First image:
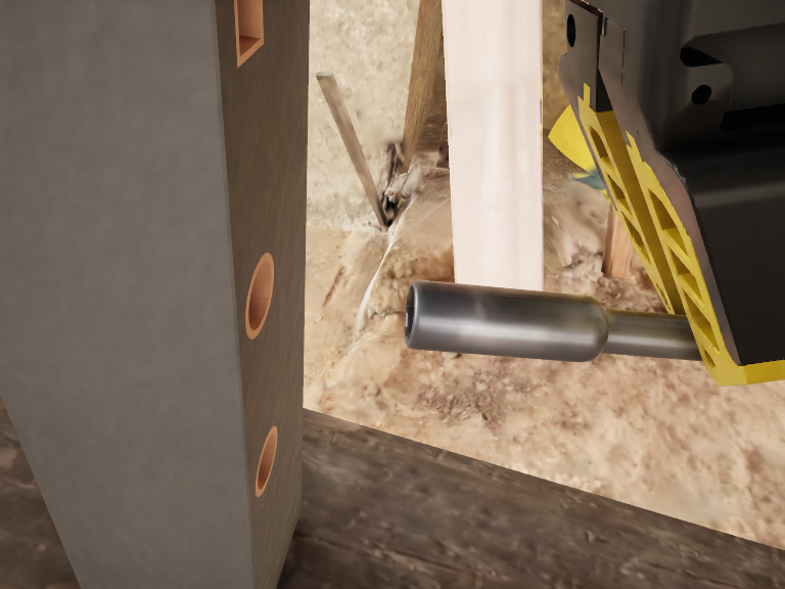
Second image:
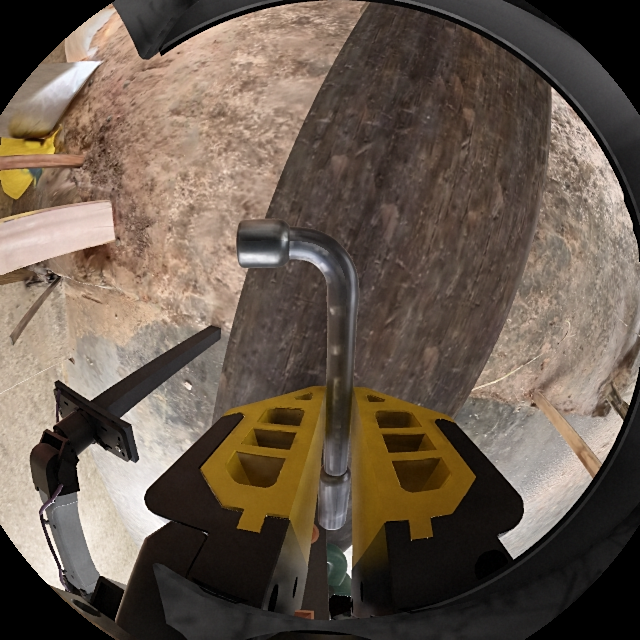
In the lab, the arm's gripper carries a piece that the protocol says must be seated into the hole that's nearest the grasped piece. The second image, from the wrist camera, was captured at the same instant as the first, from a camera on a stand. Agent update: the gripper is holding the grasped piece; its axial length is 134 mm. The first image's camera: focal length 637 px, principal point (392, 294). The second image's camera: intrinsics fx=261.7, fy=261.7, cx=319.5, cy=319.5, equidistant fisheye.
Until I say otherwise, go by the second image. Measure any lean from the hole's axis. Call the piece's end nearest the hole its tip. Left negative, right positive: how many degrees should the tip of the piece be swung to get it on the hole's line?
-12°
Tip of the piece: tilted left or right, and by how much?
Right by 12°
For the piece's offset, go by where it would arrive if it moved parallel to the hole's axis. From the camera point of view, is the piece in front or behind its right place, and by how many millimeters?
In front, 6.6 mm
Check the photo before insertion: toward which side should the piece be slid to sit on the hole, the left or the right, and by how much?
The left, 11.9 mm
